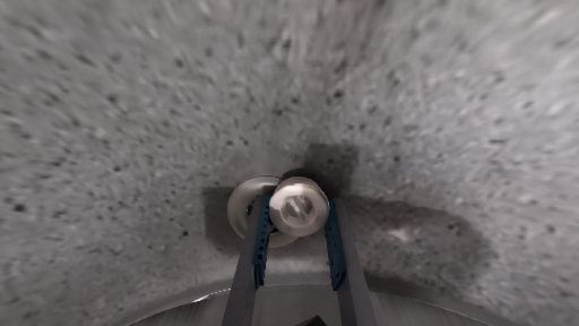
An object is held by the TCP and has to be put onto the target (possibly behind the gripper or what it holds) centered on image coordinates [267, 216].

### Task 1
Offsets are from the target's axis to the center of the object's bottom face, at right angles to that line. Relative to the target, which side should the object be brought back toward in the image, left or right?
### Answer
Left

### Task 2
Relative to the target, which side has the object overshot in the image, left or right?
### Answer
Right

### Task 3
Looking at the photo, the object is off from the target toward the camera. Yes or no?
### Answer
Yes

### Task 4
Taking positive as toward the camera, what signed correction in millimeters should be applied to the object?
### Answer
-17 mm
